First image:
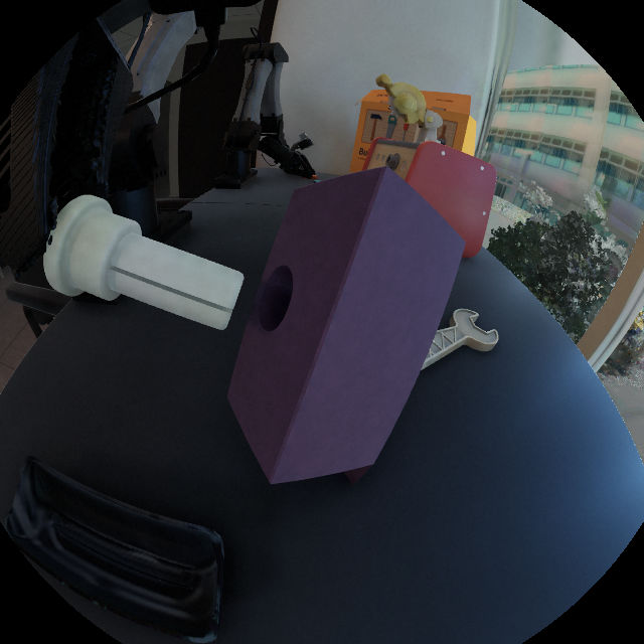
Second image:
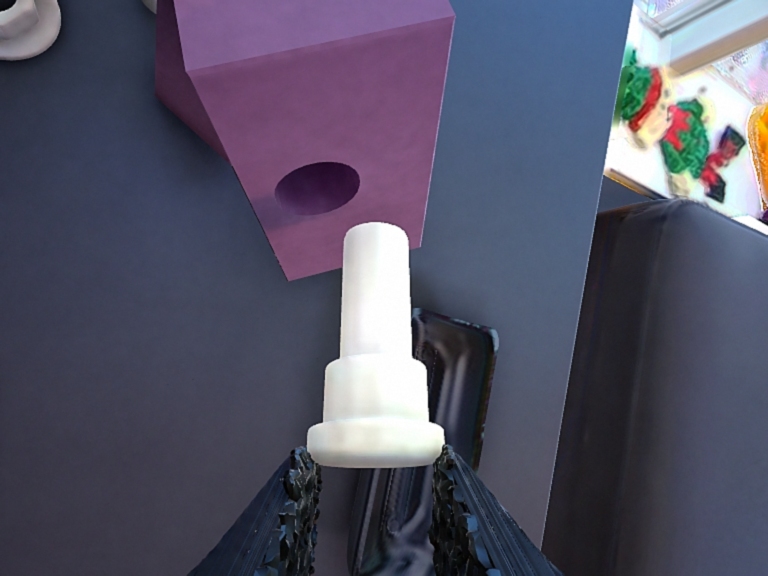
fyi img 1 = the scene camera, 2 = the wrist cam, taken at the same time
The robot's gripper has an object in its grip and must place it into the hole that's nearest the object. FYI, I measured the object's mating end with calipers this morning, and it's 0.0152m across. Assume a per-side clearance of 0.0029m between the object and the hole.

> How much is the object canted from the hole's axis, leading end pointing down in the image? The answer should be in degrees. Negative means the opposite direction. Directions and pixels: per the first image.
5.1

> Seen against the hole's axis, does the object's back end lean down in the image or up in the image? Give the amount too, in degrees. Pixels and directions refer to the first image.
up, 5.1°

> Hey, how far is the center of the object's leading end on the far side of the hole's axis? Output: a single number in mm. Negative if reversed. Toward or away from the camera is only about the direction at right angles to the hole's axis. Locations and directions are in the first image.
-10

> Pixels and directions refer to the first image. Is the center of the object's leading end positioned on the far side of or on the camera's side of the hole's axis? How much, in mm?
camera's side, 10 mm

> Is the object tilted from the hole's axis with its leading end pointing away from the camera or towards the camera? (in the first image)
towards

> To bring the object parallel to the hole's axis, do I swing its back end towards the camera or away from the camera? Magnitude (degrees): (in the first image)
towards, 15.0°
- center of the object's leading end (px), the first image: (234, 302)
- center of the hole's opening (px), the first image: (274, 297)
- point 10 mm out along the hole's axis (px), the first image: (244, 289)
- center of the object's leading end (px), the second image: (375, 237)
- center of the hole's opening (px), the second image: (318, 190)
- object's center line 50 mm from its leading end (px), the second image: (375, 459)
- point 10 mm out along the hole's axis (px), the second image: (327, 225)
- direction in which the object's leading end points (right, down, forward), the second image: [-0.01, -0.90, 0.43]
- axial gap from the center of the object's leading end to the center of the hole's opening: 15 mm
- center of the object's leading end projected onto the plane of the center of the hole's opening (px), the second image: (359, 186)
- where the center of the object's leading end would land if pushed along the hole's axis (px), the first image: (285, 315)
